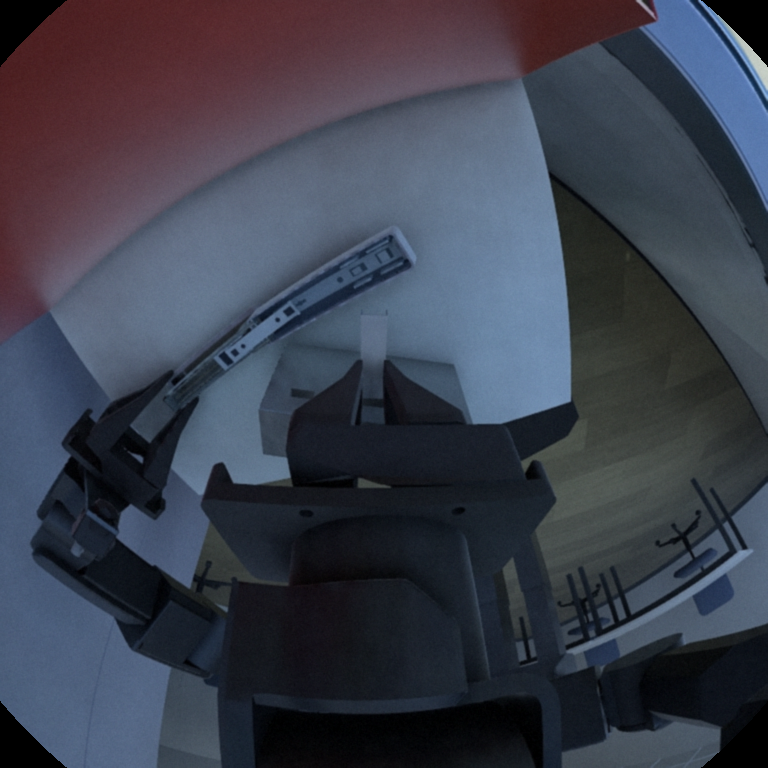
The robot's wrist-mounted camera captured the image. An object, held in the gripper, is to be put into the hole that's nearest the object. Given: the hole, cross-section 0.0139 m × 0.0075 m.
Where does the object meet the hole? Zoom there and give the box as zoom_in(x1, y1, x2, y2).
zoom_in(320, 320, 440, 440)
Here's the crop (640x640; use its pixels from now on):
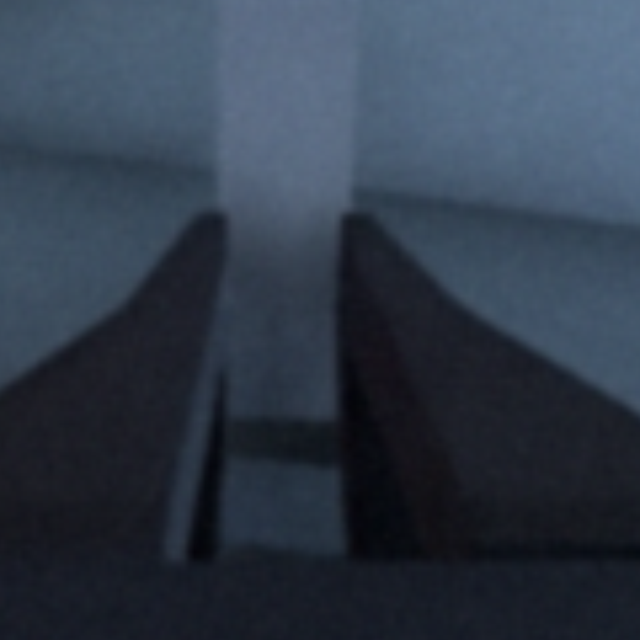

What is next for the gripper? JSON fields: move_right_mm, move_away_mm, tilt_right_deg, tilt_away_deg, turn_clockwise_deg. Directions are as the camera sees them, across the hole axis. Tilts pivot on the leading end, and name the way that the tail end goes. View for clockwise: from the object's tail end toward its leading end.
{"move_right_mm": 0.3, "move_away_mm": -1.8, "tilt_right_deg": 7, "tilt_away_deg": 1, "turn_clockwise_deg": 0}

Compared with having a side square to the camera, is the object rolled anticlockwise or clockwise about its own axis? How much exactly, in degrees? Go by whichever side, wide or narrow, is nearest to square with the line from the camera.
anticlockwise, 0.3°

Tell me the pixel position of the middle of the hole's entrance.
(276, 438)

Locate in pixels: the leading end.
(279, 399)

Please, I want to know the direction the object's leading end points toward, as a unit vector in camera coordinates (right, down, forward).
[-0.04, 0.80, 0.59]

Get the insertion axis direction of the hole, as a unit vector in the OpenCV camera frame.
[-0.16, 0.80, 0.58]

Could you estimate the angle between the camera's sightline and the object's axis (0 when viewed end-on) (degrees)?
51.7°

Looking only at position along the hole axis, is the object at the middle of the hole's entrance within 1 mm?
no

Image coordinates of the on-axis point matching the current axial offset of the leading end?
(281, 410)

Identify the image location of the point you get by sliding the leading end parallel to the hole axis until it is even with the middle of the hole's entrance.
(274, 428)

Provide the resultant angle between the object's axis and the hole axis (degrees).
7.3°
